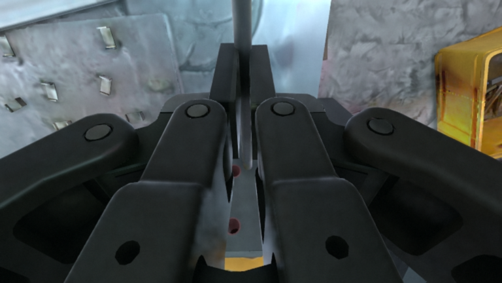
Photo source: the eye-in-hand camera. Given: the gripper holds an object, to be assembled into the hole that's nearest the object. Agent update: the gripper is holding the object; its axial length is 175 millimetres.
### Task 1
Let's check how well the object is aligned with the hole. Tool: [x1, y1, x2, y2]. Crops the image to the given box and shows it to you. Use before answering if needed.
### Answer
[200, 110, 300, 210]
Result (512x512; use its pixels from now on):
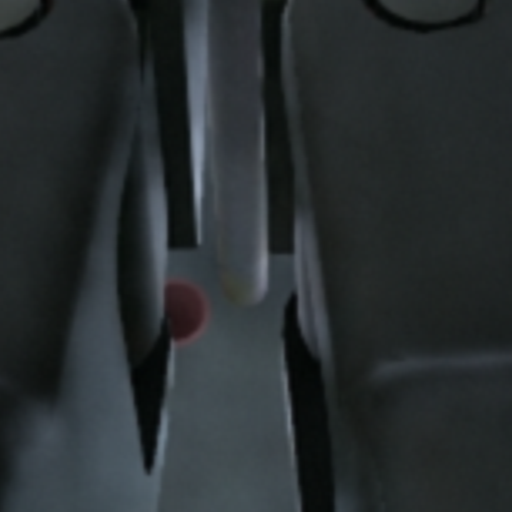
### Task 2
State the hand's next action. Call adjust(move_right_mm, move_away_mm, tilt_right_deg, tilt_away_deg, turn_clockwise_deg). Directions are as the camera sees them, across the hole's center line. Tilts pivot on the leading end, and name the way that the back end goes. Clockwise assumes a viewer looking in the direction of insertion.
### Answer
adjust(-9.6, -2.0, 0, -1, 0)
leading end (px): (244, 287)
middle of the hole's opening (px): (173, 311)
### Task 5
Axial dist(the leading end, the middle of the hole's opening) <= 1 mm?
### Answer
yes
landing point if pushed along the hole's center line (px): (244, 289)
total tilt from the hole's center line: 1°
